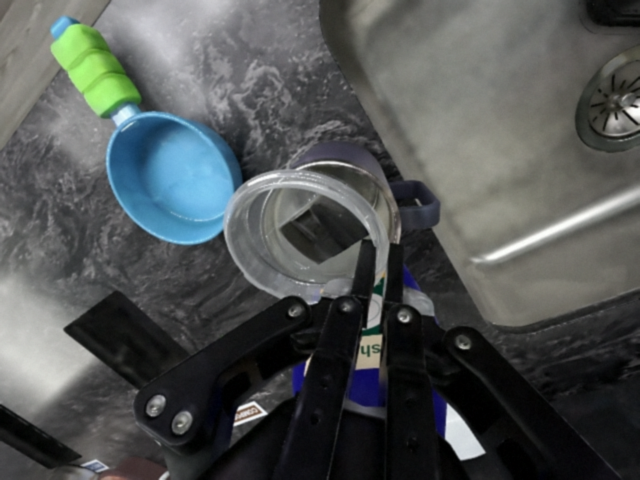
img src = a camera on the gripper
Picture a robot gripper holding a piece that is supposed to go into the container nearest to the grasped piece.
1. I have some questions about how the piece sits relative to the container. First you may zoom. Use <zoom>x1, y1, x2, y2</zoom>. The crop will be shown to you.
<zoom>110, 90, 440, 420</zoom>
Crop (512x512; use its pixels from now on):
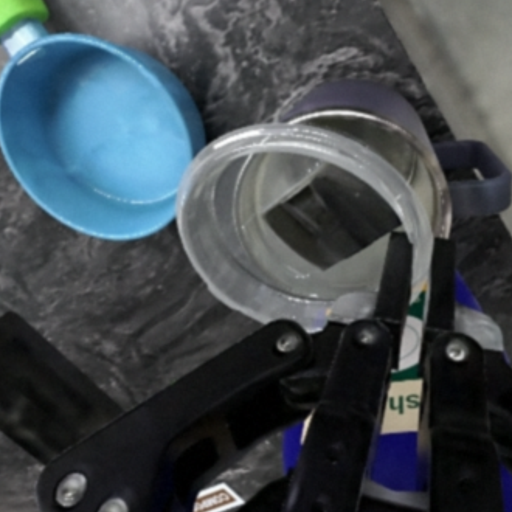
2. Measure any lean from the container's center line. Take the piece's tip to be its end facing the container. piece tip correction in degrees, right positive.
-2.5
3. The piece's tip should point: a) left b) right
a
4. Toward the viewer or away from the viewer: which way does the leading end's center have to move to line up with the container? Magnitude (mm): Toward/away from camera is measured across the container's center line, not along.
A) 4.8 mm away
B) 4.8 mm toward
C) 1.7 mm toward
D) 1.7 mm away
A
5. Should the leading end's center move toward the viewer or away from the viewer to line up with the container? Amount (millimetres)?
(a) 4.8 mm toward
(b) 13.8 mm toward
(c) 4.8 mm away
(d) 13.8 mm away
c
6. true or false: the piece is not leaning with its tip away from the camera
true
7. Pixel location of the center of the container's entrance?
x=338, y=221
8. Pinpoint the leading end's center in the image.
x=309, y=222
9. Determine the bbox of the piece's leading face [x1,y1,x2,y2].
[208, 121, 417, 296]
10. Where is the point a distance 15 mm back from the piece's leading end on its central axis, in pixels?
x=298, y=248
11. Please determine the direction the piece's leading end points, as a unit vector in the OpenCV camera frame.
[0.21, -0.61, 0.76]
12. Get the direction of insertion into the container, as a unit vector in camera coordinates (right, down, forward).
[0.12, -0.44, 0.89]
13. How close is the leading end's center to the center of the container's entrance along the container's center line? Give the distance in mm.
17.5 mm
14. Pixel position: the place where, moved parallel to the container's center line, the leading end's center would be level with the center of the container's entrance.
x=315, y=203
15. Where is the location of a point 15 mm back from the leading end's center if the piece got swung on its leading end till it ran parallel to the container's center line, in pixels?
x=302, y=240
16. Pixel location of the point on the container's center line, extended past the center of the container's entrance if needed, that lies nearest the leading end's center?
x=334, y=241
